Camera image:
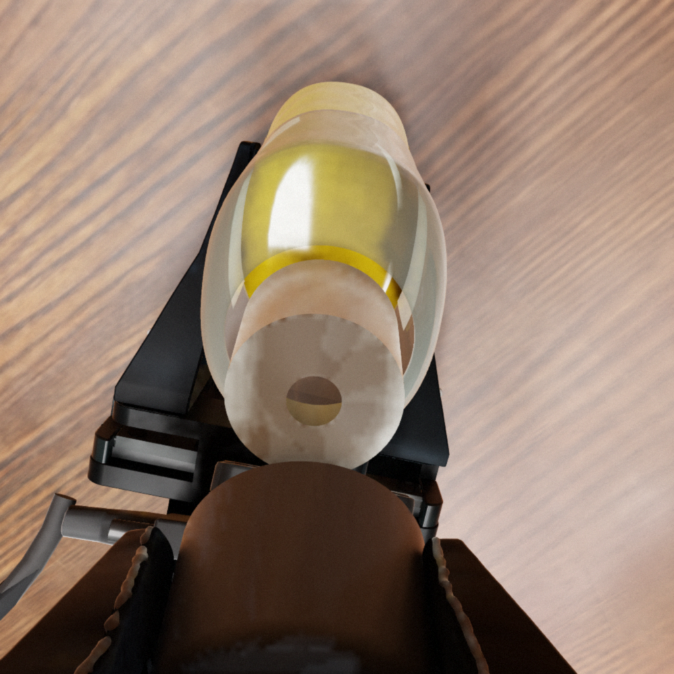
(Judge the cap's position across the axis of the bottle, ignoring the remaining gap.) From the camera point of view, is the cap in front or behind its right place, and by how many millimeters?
Behind, 15 mm

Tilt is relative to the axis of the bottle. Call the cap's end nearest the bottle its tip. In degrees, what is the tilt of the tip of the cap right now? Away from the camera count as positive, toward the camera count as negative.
-5°

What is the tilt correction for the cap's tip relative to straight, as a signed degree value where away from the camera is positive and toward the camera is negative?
+5°

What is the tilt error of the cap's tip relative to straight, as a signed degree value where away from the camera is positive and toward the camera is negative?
-5°
